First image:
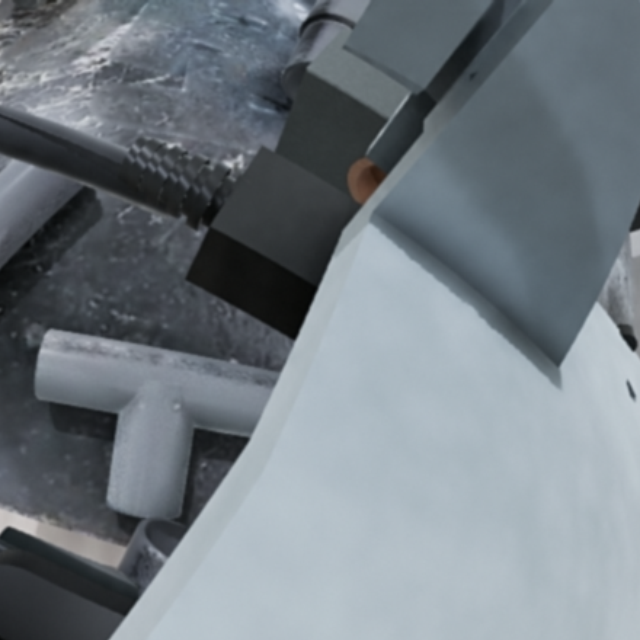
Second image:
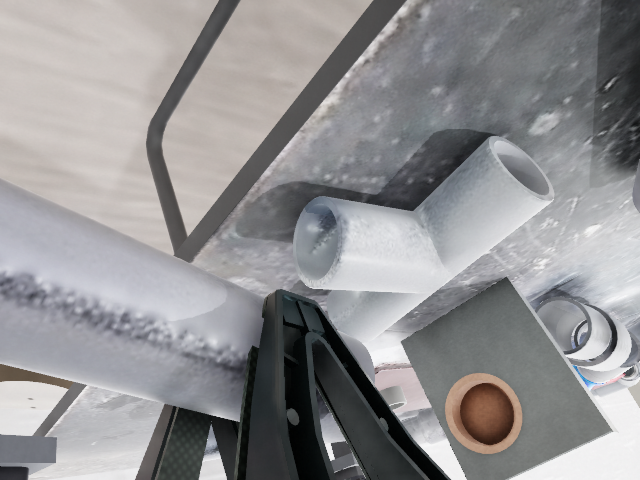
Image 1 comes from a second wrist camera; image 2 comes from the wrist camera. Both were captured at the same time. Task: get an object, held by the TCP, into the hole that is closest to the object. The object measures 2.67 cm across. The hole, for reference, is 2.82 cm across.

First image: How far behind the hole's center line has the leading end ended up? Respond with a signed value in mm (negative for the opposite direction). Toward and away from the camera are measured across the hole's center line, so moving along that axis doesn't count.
+0.4
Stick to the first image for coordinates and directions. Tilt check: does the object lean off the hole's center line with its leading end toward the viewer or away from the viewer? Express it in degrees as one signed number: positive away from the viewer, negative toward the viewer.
-14
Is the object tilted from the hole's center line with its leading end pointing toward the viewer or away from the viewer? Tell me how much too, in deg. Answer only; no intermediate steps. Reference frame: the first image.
14° toward
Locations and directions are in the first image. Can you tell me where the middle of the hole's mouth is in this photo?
[394, 197]
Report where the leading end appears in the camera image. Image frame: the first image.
[183, 544]
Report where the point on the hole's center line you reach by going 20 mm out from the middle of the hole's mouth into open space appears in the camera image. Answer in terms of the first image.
[372, 238]
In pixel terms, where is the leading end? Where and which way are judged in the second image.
[335, 387]
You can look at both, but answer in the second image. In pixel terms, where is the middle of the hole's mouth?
[482, 412]
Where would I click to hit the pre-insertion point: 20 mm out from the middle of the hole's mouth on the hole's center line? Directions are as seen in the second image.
[468, 410]
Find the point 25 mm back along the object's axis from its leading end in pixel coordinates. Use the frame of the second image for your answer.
[259, 360]
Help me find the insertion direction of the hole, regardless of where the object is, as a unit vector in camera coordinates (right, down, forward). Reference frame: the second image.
[0.56, 0.33, 0.76]
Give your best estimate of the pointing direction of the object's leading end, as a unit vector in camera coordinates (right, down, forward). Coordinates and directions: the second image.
[0.70, 0.42, 0.58]
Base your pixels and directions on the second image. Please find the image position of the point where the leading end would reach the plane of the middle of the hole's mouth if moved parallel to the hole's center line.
[481, 411]
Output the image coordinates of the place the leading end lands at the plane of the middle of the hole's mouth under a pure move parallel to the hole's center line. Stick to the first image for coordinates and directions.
[394, 197]
